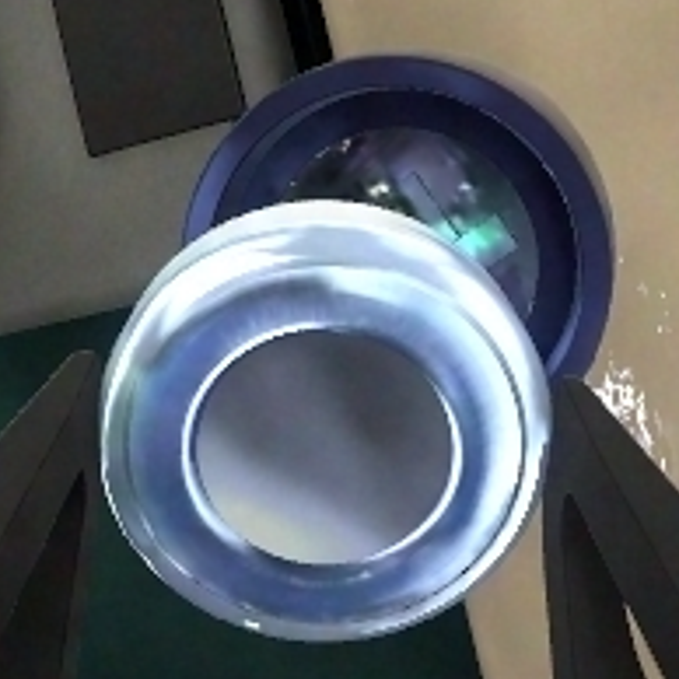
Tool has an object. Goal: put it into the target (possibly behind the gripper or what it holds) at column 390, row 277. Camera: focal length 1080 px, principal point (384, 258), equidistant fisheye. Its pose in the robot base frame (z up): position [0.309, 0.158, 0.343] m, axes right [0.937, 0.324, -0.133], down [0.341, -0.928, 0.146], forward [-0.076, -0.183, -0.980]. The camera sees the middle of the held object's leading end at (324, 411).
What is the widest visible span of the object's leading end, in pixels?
423 px
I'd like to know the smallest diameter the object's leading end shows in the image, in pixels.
390 px
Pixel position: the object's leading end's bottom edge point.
(327, 593)
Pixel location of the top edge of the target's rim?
(390, 84)
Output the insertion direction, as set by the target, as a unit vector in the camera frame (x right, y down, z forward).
[0.13, -0.15, 0.98]
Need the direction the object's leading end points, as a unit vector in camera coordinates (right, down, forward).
[-0.06, -0.25, 0.97]
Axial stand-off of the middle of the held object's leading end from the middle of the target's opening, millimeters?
Can't tell exactly when looking along the axis: probably 25 to 43 mm. A side view would help.
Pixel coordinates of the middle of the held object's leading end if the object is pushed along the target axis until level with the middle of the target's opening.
(356, 362)
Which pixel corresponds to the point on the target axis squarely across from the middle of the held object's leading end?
(363, 312)
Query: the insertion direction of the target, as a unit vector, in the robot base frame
[0.00, 0.00, -1.00]
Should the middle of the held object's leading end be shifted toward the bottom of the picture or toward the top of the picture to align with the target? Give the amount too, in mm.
Up, 14.3 mm
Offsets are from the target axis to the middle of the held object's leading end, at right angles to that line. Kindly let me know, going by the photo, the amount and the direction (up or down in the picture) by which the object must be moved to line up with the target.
Up, 14.3 mm
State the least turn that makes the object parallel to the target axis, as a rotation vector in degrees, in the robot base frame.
[-2, -12, 0]
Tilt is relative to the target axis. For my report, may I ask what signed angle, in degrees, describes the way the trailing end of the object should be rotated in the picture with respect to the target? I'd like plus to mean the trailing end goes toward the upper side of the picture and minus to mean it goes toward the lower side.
+5.7°
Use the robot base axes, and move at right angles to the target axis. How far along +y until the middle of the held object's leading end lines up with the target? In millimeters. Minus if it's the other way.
+15.3
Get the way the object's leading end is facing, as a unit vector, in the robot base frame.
[-0.22, 0.03, -0.98]
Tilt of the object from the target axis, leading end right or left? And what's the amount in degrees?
Left, 11.2°
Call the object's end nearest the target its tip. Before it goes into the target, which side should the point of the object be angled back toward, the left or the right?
It should be angled back toward the right.
